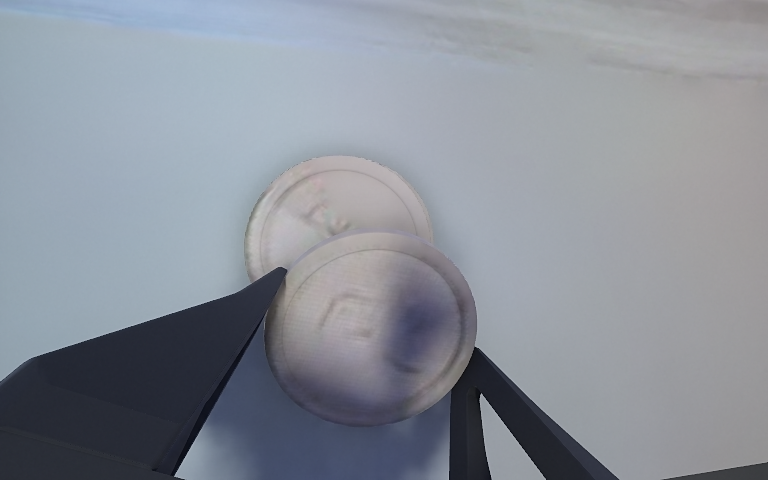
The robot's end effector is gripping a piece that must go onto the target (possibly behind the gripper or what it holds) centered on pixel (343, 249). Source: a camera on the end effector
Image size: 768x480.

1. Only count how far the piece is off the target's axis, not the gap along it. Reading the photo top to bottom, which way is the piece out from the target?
Toward the bottom

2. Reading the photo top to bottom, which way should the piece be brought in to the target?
Toward the top

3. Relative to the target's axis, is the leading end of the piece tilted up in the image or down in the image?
Up

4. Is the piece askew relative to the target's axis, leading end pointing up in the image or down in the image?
Up
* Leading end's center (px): (373, 326)
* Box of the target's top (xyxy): [243, 154, 431, 339]
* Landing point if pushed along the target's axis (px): (367, 315)
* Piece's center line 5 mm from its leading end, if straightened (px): (375, 330)
